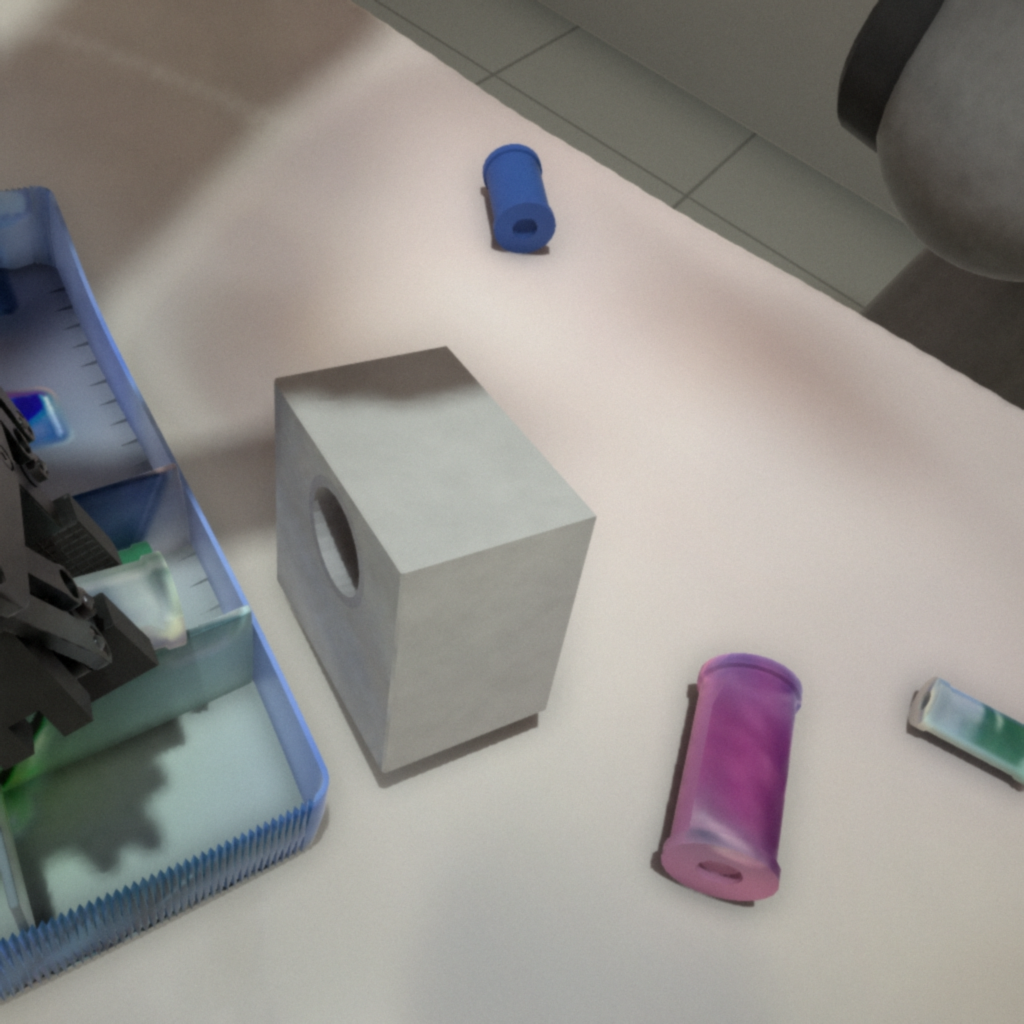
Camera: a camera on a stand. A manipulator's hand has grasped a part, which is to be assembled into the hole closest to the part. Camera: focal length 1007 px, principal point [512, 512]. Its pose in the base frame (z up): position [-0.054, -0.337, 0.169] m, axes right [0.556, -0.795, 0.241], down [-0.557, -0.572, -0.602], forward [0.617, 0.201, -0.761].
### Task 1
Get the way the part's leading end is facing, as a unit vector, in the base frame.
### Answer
[0.90, -0.44, 0.01]
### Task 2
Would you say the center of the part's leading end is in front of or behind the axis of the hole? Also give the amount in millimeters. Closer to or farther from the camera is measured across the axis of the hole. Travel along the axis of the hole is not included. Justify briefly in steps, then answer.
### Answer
Leading end at [171, 597], hole at [335, 542]
Gap along the axis ≈ 33.6 mm
Pushed straight in, it lands at [333, 552]
Its miss has a component of 4.7 px away from the viewer
Scale that way ≈ 1.46 px/mm
Offset = 4.7 / 1.46 = 3.2 mm
Answer: 3.2 mm behind
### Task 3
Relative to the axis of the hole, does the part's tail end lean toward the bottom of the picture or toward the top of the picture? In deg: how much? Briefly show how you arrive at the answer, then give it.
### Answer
Leading end at [171, 597]
10 mm back along its center line: [117, 613]
If it were straight, that would be at [117, 612]
The difference has a component of 0.6 px toward the bottom of the picture
At about 5.29 px/mm, that's 0.6 / 5.29 = 0.1 mm
Its tail end leans asin(0.1 / 10) = 1° that way, so its leading end points toward the top of the picture
Answer: 1 deg down
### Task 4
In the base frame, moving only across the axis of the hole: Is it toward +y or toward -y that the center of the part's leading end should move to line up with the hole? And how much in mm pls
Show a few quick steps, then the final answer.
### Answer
Move toward the bottom of the picture ≈ -2.0 mm, along [-0.38, -0.76, -0.53]
Move away from the viewer ≈ -3.2 mm, along [0.24, 0.47, -0.85]
y: -2.0 × -0.76 + -3.2 × 0.47 = 0.0 mm
Answer: 0.0 mm
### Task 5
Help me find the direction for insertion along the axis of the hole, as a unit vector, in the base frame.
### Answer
[0.89, -0.45, 0.00]
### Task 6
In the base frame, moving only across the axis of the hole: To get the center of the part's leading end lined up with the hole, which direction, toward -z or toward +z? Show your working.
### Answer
Move toward the bottom of the picture ≈ -2.0 mm, along [-0.38, -0.76, -0.53]
Move away from the viewer ≈ -3.2 mm, along [0.24, 0.47, -0.85]
z: -2.0 × -0.53 + -3.2 × -0.85 = 3.8 mm
Answer: +z
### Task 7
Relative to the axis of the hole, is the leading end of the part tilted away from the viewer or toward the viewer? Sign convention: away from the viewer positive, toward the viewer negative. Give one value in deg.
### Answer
-1
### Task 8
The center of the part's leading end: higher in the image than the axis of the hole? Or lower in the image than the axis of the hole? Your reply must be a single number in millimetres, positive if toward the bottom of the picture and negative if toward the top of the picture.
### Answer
2.0
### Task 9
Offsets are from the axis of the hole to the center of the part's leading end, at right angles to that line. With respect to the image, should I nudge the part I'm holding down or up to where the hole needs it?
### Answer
up
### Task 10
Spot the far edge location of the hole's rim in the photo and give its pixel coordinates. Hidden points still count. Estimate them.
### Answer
[319, 546]
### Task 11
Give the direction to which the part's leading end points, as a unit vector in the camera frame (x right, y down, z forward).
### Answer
[0.85, -0.25, 0.45]
